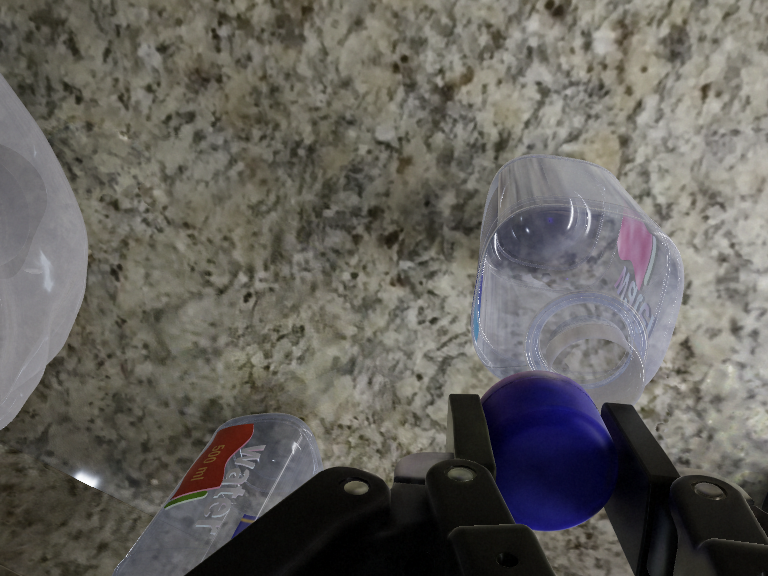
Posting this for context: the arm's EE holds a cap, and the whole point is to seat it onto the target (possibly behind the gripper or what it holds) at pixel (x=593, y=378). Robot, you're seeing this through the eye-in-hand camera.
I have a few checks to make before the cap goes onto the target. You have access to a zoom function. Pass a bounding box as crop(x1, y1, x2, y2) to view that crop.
crop(370, 226, 720, 576)
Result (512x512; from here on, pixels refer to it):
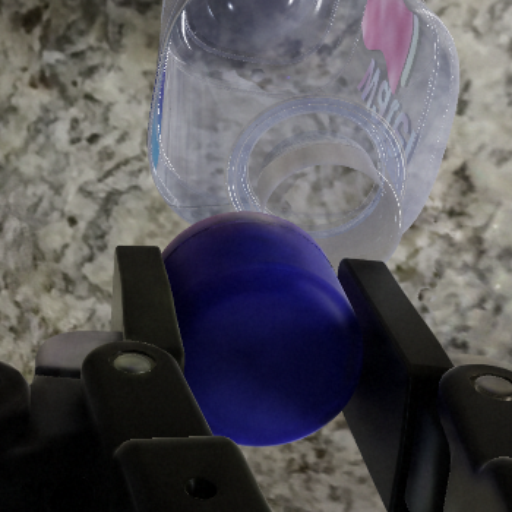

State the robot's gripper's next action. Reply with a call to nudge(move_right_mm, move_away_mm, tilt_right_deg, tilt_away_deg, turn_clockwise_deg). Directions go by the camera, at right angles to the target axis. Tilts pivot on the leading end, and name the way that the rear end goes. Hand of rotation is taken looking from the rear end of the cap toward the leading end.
nudge(16.3, -4.8, -6, 2, 0)
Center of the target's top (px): (327, 222)
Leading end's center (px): (240, 297)
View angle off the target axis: 27 degrees
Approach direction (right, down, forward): [0.15, -0.32, 0.93]
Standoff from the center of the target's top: 12.3 mm
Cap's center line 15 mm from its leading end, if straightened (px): (246, 348)
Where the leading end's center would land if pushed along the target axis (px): (237, 261)
